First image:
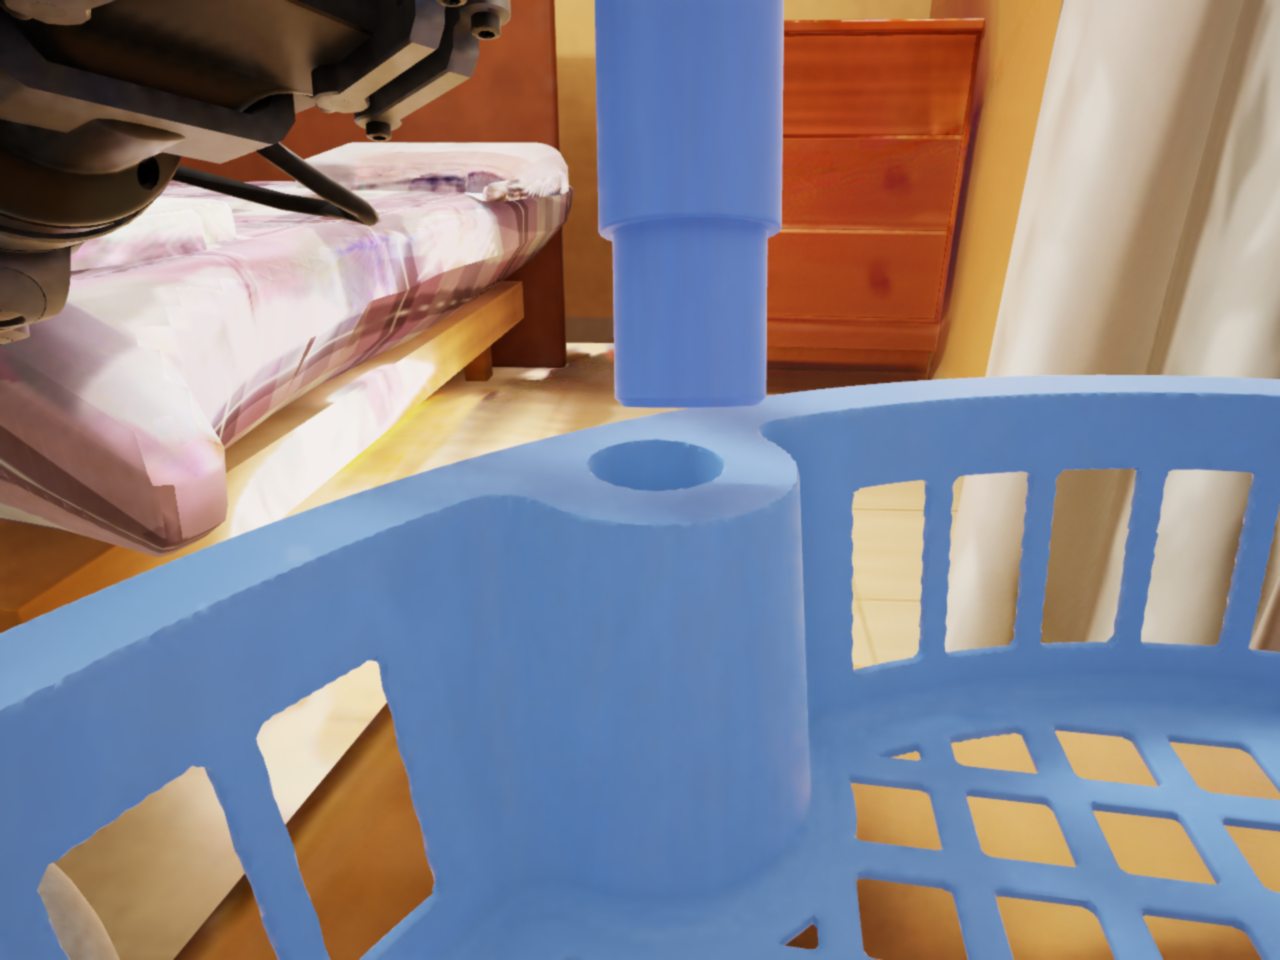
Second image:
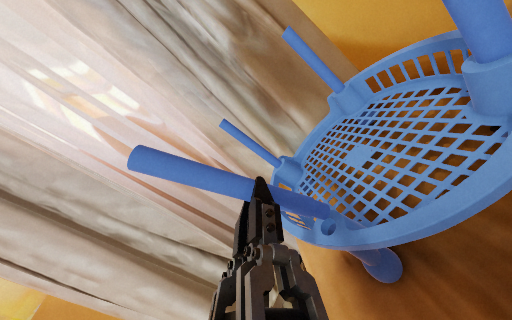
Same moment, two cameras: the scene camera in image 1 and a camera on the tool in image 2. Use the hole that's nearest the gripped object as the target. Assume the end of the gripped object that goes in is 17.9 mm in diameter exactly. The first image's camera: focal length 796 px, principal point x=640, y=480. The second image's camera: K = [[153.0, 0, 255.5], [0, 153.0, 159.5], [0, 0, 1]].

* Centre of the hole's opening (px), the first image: x=656, y=463
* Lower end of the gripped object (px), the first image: x=690, y=405
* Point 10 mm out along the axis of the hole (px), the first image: x=657, y=393
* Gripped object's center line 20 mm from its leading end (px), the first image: x=689, y=233
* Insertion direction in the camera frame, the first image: [0.00, 0.92, 0.39]
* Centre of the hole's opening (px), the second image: x=327, y=226
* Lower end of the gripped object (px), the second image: x=324, y=211
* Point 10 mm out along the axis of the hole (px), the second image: x=321, y=222
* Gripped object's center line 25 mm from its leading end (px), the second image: x=305, y=206
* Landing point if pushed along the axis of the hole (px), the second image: x=331, y=216
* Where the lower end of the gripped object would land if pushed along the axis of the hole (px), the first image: x=687, y=496
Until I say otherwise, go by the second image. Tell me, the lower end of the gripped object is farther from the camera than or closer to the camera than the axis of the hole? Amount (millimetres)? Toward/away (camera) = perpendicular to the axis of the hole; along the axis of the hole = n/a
2.9 mm farther
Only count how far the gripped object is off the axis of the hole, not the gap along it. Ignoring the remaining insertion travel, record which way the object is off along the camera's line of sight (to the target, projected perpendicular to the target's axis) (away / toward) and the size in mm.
Away, 2.9 mm
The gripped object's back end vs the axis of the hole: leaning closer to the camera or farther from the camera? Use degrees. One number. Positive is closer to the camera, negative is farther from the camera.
0
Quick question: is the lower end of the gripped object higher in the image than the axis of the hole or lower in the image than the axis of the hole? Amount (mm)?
11.5 mm higher
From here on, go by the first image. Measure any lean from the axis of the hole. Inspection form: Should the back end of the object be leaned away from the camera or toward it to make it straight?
The back end should be leaned 16° toward the camera.
